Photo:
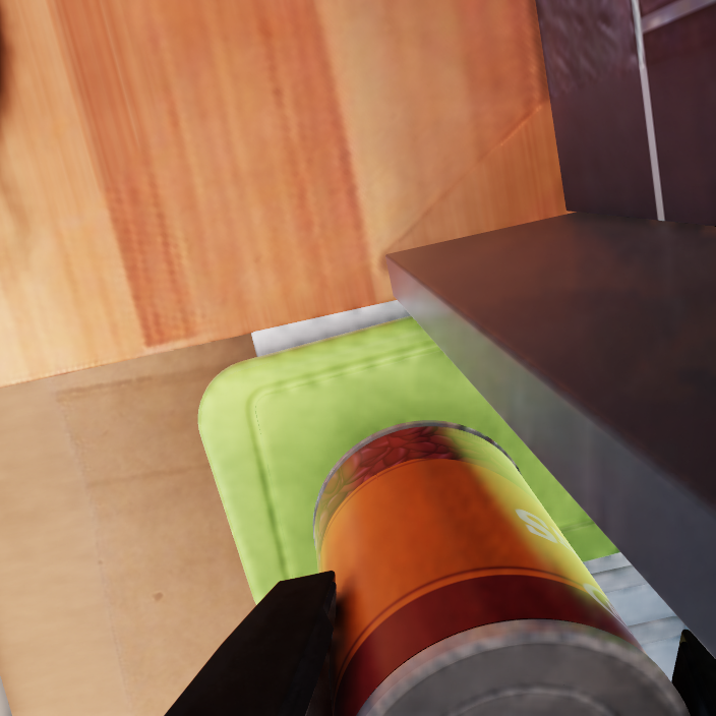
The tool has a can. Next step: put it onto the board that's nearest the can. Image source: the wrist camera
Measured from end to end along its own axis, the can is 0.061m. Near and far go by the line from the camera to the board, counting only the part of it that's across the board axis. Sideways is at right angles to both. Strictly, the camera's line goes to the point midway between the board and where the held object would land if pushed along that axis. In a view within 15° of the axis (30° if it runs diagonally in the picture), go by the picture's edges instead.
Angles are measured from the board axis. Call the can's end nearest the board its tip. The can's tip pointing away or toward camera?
toward
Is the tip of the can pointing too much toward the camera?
Yes
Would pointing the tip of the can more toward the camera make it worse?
Yes
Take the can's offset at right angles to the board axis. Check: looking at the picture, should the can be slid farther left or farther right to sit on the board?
Farther right
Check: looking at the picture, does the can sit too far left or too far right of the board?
Too far left
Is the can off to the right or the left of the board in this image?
The left
